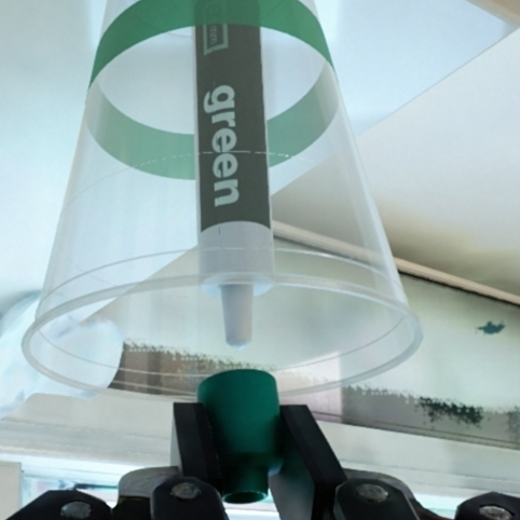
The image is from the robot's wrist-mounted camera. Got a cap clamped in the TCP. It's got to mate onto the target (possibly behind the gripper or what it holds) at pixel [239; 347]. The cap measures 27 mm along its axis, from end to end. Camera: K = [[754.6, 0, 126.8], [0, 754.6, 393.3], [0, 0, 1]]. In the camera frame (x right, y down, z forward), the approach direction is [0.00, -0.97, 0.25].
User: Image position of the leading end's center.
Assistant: (235, 384)
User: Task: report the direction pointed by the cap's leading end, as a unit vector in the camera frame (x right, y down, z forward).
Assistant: [0.00, -0.90, 0.44]
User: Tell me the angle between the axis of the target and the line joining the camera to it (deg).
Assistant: 72
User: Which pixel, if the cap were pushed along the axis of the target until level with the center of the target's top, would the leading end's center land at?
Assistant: (234, 349)
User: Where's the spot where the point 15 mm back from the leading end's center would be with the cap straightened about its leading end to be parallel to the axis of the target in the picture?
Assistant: (238, 449)
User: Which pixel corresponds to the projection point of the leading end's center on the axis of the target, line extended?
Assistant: (240, 382)
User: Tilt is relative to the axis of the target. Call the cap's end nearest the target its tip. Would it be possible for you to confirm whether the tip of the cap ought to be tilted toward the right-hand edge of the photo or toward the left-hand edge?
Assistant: It ought to be tilted toward the right-hand edge.
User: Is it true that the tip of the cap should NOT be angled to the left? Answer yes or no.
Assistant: yes
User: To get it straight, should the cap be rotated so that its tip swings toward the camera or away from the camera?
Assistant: Toward the camera
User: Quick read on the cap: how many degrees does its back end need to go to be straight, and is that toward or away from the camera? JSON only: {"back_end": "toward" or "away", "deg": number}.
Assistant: {"back_end": "away", "deg": 12}
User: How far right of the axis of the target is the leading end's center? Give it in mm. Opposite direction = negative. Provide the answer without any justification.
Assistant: -1
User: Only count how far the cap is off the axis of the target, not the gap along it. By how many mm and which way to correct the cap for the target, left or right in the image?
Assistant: 1 mm right
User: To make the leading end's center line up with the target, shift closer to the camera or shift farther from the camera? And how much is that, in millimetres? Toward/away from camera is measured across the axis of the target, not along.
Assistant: 1 mm closer
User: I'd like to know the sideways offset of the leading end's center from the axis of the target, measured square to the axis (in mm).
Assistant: 2
